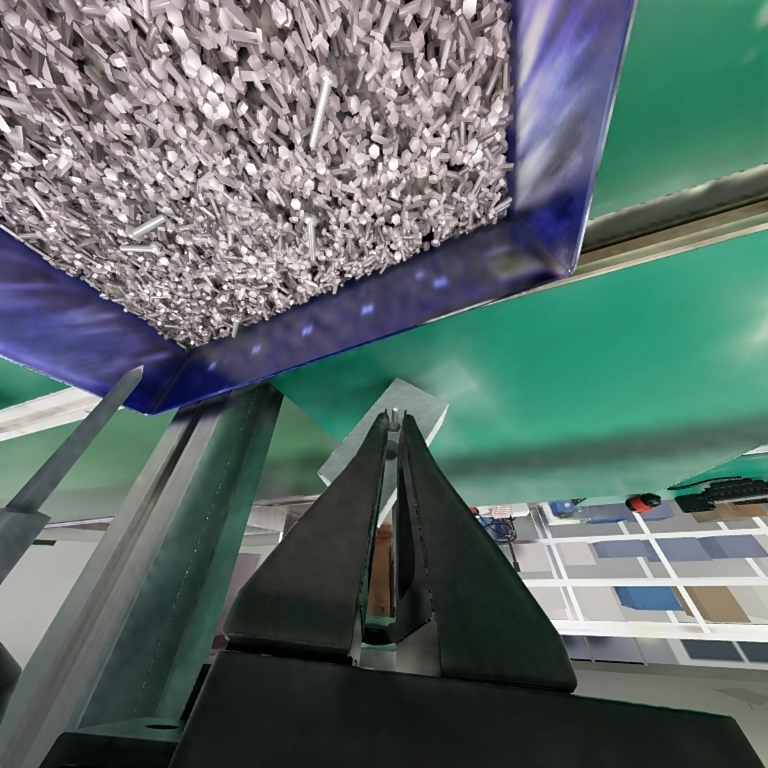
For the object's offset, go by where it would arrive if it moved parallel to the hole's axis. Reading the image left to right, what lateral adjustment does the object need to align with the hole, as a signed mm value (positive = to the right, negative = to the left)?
-2.4 mm

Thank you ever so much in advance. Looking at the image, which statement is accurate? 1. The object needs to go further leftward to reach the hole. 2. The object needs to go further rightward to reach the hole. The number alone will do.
1

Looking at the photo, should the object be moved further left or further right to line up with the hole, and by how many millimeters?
Further left, 2.4 mm

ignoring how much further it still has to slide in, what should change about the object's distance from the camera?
make it closer
